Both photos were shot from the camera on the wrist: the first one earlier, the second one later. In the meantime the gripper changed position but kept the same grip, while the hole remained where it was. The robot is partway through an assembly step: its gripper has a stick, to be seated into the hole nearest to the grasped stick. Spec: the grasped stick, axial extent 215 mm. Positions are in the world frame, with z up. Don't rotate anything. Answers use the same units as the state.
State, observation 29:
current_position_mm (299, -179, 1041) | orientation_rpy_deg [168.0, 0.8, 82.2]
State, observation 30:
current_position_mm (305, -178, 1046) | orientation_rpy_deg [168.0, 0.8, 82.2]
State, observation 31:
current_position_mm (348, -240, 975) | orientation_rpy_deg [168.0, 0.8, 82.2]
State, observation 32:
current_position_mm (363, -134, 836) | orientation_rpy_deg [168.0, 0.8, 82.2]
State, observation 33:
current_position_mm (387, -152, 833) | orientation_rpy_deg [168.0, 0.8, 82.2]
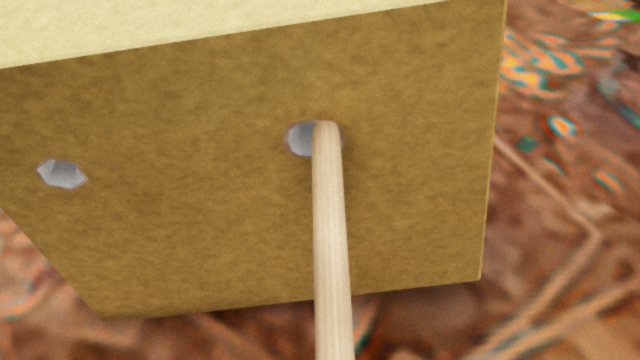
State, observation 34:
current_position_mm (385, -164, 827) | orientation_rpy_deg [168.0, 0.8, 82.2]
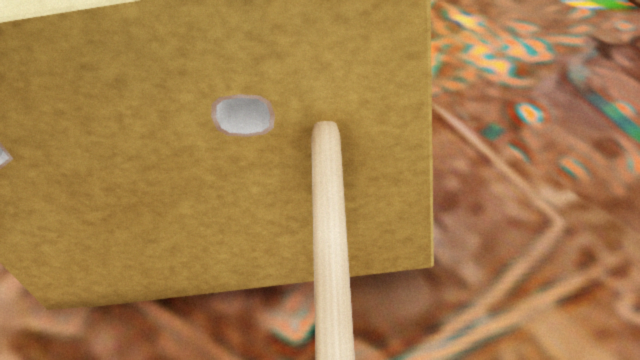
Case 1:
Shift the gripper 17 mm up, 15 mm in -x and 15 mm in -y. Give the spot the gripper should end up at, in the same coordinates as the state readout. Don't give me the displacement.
(370, -179, 844)

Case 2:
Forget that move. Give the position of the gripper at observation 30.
(305, -178, 1046)
